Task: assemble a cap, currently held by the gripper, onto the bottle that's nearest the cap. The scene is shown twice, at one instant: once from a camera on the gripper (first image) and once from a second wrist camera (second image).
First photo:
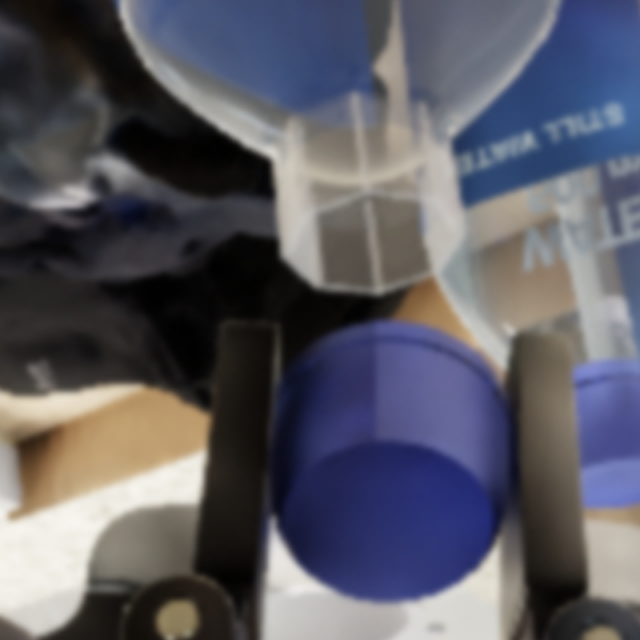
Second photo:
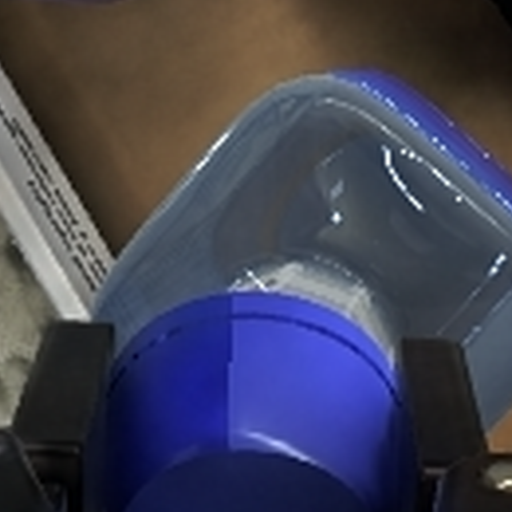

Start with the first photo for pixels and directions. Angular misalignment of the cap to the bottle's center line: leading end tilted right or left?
Right
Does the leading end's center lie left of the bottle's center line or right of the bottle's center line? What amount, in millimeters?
Left, 0.9 mm
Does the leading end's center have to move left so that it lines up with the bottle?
No
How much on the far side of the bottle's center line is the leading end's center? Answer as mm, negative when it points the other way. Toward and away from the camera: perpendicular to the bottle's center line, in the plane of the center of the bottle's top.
+2.7
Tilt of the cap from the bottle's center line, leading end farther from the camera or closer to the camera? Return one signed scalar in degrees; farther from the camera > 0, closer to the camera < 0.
+28
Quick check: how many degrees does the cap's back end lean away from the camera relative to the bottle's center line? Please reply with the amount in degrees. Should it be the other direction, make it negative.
-28
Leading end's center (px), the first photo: (389, 419)
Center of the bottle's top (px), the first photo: (373, 245)
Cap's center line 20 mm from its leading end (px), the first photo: (388, 517)
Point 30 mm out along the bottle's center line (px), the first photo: (398, 435)
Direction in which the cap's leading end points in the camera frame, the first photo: [0.01, -0.55, 0.83]
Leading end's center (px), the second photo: (253, 407)
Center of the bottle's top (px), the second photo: (280, 385)
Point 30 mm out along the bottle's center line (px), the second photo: (241, 440)
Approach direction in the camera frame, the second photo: [0.14, -0.15, 0.98]
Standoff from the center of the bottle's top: 26.1 mm
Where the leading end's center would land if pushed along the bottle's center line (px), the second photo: (286, 363)
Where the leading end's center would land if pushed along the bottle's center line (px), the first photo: (369, 256)
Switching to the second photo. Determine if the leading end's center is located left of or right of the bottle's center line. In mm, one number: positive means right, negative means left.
+0.7
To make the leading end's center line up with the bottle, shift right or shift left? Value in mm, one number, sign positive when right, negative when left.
-0.7
